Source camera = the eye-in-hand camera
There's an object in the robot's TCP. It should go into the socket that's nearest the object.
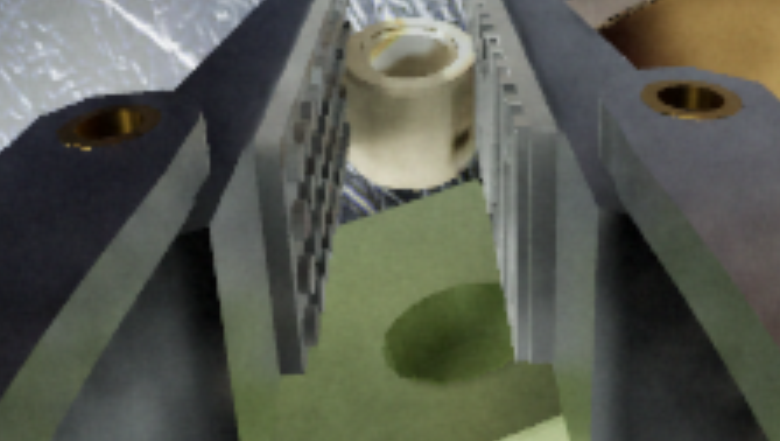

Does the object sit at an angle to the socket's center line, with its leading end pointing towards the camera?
no

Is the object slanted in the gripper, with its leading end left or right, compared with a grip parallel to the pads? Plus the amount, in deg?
left, 1°

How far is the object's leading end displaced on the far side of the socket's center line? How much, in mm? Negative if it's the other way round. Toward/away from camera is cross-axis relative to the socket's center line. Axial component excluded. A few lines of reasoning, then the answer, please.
Leading end at (412,146), socket at (460,327)
Gap along the axis ≈ 26.3 mm
Pushed straight in, it lands at (456,309)
Its miss has a component of 18.5 px away from the camera
Scale that way ≈ 3.82 px/mm
Offset = 18.5 / 3.82 = 4.8 mm
=> 4.8

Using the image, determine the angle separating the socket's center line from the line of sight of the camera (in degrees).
58°

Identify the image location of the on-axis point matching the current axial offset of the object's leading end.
(413,158)

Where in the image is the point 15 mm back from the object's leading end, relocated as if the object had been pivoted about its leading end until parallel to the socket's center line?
(385,48)
